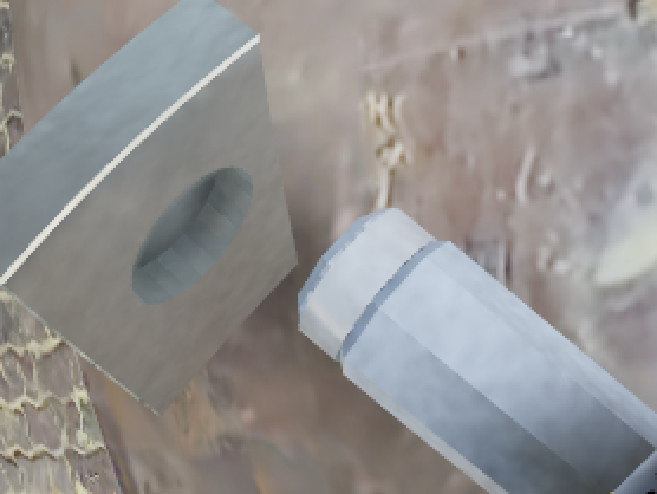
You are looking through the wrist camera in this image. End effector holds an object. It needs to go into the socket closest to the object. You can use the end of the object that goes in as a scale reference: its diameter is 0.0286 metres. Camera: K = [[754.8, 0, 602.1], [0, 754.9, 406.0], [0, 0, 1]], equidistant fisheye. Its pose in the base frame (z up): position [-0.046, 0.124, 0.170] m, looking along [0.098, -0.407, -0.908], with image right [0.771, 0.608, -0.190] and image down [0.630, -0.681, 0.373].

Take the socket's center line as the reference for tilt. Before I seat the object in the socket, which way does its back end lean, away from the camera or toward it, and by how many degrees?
Away from the camera, by 4 degrees.

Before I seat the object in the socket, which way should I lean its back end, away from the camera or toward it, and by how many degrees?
Toward the camera, by 4 degrees.

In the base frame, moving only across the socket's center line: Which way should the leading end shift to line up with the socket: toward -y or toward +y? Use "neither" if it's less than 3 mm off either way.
-y

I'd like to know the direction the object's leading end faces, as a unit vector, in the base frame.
[-1.00, 0.04, 0.06]

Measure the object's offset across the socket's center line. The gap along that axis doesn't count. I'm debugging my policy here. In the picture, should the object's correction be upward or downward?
Downward

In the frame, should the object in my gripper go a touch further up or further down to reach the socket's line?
down

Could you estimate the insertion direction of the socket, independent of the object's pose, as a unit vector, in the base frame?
[-1.00, 0.00, 0.00]

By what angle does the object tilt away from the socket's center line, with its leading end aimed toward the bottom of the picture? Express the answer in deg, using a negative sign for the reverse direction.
0

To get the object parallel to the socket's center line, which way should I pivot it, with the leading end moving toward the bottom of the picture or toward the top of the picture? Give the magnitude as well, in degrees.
0°

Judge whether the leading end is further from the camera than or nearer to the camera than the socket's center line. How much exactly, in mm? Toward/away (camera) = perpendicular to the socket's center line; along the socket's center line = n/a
Nearer, 1.2 mm
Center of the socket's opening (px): (193, 237)
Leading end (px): (338, 260)
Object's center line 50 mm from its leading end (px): (545, 431)
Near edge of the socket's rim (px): (161, 214)
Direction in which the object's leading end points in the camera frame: [-0.76, -0.63, -0.17]

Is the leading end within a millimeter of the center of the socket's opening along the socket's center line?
No
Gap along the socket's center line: 27.0 mm
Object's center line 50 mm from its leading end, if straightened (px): (547, 432)
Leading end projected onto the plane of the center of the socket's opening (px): (240, 177)
